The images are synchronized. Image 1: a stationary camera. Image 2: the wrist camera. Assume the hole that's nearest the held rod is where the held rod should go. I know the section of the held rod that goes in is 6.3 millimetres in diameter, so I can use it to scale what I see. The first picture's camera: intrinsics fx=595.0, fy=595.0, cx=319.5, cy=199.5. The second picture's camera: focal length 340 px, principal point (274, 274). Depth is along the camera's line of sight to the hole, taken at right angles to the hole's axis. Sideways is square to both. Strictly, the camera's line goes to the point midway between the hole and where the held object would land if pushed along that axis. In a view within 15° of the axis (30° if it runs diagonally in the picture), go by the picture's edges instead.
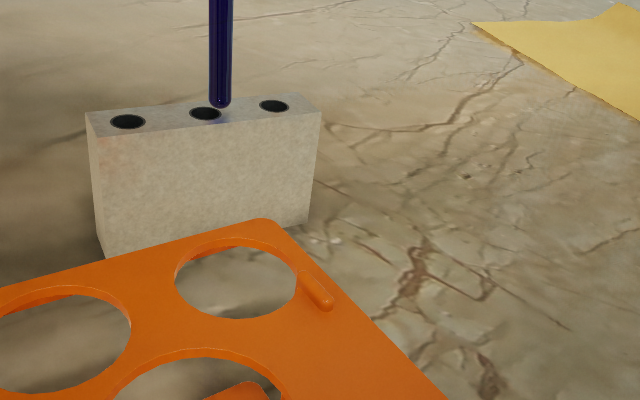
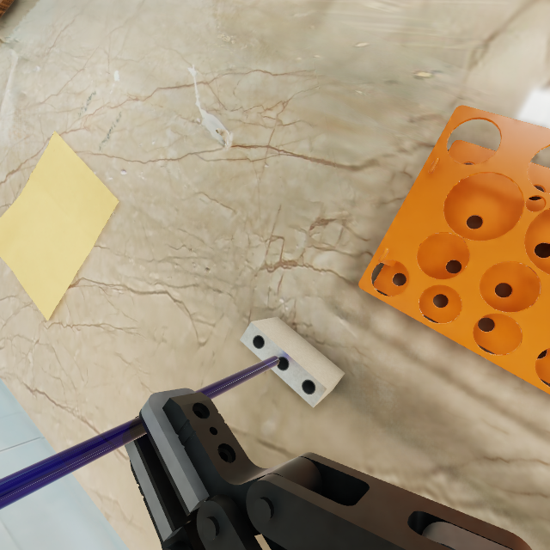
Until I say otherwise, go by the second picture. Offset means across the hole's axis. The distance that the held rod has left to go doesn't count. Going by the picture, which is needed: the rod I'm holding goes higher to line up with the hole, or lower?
lower
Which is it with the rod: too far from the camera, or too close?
Too far from the camera, 2.5 mm.
